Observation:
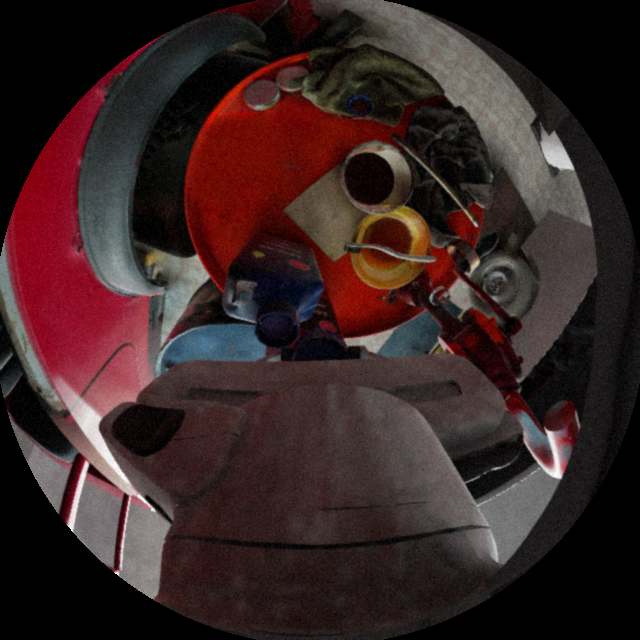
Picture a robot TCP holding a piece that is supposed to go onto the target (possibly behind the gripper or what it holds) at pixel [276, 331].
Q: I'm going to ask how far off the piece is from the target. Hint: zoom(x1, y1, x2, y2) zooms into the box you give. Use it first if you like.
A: zoom(220, 210, 450, 440)
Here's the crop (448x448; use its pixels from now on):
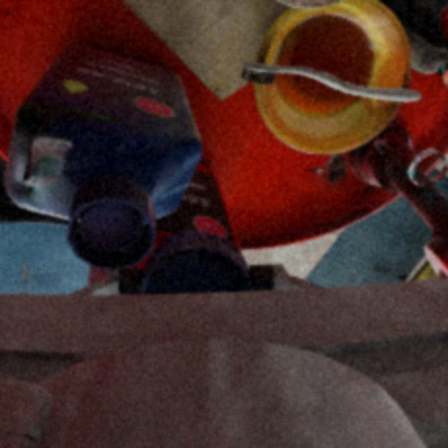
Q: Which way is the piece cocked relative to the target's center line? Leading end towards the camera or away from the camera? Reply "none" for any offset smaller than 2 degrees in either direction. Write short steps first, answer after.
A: If it were straight, the piece would be seen about 44° from end-on
It's seen about 18° from end-on
Its tail end leans 44 - 18 = 26° towards the camera, so its leading end points away from the camera
So: Away
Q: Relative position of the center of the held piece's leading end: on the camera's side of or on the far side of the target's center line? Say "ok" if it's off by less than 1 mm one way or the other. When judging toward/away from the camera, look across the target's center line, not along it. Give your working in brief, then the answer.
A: Leading end at (196, 283), target at (110, 236)
Gap along the axis ≈ 21.8 mm
Pushed straight on, it lands at (190, 253)
Its miss has a component of 21.4 px away from the camera
Scale that way ≈ 1.65 px/mm
Offset = 21.4 / 1.65 = 13.0 mm
So: Far side
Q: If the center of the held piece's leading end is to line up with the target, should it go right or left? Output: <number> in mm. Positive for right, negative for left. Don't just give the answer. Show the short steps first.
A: Leading end at (196, 283), target at (110, 236)
Gap along the axis ≈ 21.8 mm
Pushed straight on, it lands at (190, 253)
Its miss has a component of 78.9 px right
Scale that way ≈ 2.09 px/mm
Offset = 78.9 / 2.09 = 37.8 mm
So: -37.8
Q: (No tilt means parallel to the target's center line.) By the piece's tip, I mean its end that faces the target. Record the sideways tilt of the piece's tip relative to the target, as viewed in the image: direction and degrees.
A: Right, 6°
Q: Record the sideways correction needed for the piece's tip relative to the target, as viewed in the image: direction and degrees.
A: Left, 6°
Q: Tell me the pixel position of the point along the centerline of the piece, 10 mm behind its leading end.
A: (196, 290)
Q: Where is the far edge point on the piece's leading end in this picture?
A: (195, 332)
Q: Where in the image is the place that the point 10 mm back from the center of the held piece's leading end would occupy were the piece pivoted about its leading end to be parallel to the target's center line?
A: (199, 299)
